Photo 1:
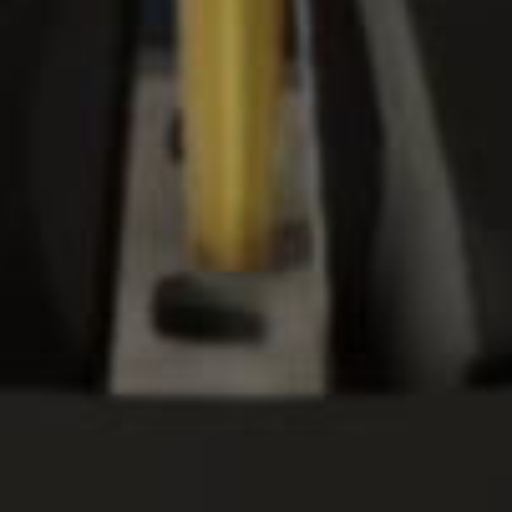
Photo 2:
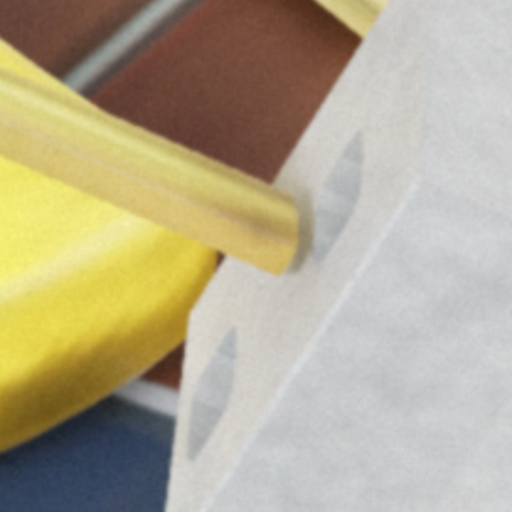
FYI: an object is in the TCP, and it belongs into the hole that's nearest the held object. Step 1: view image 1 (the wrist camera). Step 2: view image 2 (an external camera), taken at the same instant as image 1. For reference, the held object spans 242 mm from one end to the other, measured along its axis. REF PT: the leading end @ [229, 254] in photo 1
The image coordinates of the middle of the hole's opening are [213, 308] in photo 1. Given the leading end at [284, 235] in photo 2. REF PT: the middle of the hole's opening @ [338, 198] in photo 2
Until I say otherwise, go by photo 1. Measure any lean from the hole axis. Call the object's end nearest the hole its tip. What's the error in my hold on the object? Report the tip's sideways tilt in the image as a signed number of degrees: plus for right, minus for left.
6°
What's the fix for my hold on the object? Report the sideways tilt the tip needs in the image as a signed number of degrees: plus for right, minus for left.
-6°
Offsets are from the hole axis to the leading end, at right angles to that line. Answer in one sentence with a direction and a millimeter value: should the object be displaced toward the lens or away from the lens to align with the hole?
It should be displaced 7.3 mm toward the lens.
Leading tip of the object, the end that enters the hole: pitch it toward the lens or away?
Toward the lens
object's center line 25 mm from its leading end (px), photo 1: [228, 170]
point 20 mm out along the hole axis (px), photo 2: [151, 111]
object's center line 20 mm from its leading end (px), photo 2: [101, 156]
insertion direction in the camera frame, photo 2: [0.89, 0.40, 0.21]
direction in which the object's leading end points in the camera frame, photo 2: [0.88, 0.37, 0.31]
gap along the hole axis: 2.1 mm
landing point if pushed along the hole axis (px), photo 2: [304, 244]
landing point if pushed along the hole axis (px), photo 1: [227, 261]
